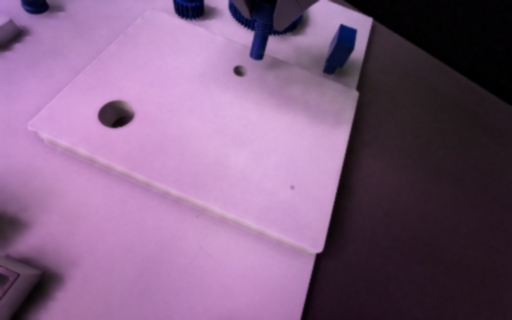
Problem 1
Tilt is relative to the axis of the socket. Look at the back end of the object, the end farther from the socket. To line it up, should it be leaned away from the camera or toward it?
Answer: Toward it
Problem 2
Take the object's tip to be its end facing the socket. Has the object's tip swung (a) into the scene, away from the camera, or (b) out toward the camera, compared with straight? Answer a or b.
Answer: b
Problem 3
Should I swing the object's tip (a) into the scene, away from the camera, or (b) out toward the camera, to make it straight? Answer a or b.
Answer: a
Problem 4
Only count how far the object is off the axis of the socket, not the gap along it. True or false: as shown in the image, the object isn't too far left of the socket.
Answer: True
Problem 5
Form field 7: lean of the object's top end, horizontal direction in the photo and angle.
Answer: Right, 4°
